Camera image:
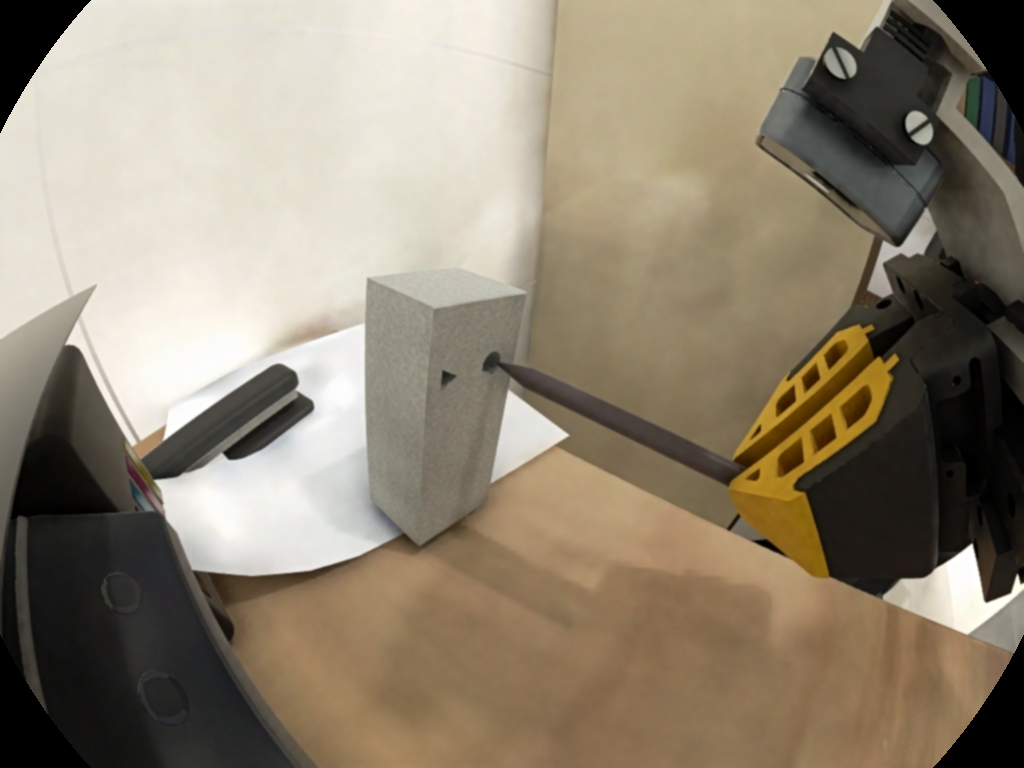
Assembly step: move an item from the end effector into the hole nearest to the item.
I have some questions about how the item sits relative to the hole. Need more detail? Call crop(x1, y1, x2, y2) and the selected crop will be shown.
crop(450, 310, 550, 410)
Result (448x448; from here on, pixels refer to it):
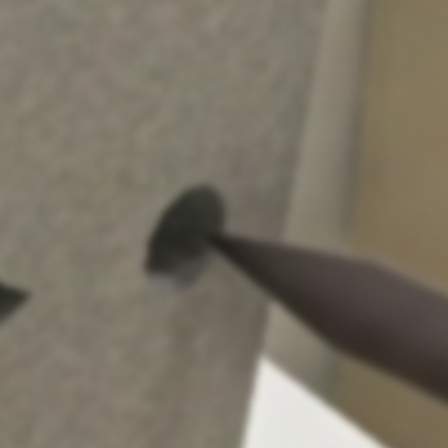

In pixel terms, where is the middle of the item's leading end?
(206,235)

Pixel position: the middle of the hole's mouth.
(186,240)

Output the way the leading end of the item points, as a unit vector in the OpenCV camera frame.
[-0.84, -0.41, 0.37]

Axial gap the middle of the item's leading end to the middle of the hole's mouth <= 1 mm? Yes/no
yes

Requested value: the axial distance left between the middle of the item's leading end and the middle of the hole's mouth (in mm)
0.2

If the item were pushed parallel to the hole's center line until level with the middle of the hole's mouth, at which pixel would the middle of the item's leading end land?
(205,234)

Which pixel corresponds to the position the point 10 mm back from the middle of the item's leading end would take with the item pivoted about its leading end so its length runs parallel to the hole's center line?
(299,283)

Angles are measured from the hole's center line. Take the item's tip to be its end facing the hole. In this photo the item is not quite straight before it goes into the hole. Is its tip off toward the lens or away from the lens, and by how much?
Toward the lens, 8°

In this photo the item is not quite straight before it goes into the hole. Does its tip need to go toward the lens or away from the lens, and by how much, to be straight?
Away from the lens, 8°

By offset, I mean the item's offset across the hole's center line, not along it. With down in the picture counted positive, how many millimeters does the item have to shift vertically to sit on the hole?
1.1 mm

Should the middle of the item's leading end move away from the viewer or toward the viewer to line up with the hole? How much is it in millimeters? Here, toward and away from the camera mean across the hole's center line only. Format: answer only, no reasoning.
2.1 mm toward

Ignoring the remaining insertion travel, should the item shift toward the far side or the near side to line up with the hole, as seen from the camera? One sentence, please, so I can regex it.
It should shift toward the near side.
